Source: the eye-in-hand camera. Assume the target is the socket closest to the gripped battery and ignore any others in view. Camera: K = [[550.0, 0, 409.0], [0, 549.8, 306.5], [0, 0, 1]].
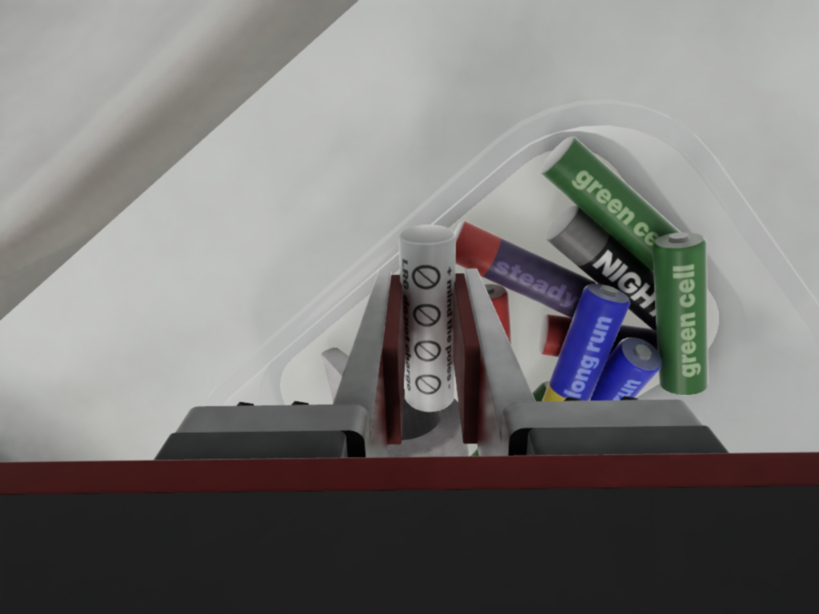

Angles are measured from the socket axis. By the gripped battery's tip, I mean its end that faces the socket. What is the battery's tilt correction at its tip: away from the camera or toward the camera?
The tip needs 3° toward the camera.
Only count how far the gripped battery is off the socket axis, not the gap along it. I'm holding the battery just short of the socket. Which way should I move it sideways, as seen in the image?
Left.
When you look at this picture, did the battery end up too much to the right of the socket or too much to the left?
right
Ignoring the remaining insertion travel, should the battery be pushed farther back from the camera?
Yes.
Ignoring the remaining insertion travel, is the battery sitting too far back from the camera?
No.
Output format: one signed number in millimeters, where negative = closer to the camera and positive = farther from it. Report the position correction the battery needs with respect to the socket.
0.8
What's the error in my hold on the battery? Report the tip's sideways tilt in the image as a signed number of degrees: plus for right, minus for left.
-7°
